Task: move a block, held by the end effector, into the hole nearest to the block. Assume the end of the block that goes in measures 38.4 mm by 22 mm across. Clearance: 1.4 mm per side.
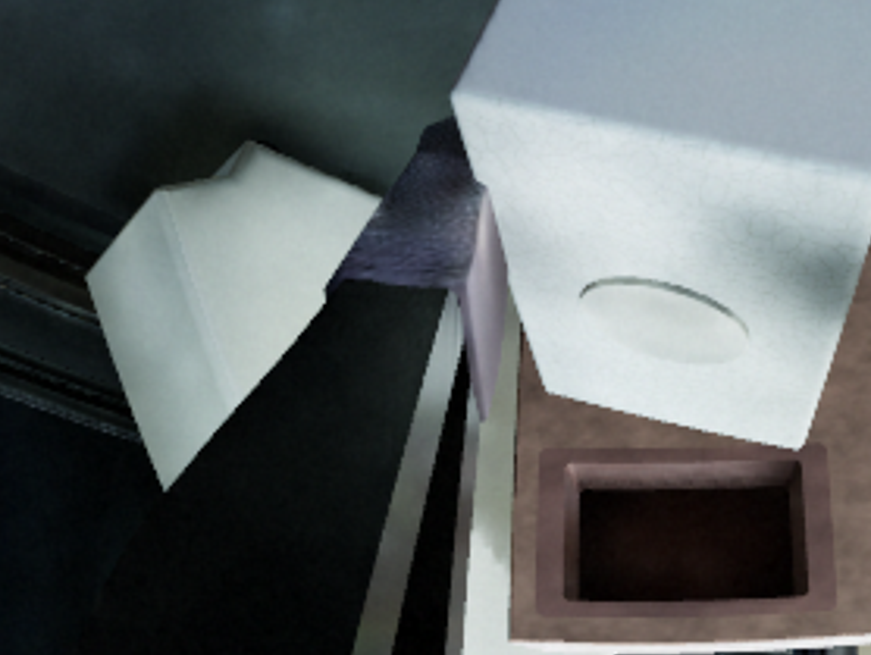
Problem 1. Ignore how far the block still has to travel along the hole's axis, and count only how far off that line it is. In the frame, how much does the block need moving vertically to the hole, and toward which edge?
22 mm, toward the bottom edge
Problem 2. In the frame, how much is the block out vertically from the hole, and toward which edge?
22 mm, toward the top edge
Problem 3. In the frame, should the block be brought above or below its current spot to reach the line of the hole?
Below
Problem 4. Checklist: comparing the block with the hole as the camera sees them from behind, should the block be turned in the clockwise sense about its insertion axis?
No
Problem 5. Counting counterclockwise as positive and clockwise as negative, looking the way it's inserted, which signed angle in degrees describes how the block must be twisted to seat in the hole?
15.0°
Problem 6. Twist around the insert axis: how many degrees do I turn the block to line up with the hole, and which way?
15.0°, counterclockwise
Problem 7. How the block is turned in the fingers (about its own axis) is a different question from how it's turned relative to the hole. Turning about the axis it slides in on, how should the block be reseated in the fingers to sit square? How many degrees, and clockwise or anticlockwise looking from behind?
15.0 degrees anticlockwise
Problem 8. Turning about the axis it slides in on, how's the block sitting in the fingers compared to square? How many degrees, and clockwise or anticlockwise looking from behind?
15.0 degrees clockwise
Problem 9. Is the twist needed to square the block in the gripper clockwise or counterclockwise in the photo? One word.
counterclockwise
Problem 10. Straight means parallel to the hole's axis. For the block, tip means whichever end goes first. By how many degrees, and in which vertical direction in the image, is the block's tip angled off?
3.9° down
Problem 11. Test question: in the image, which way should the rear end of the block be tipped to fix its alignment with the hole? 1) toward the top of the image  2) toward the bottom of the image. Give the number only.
2
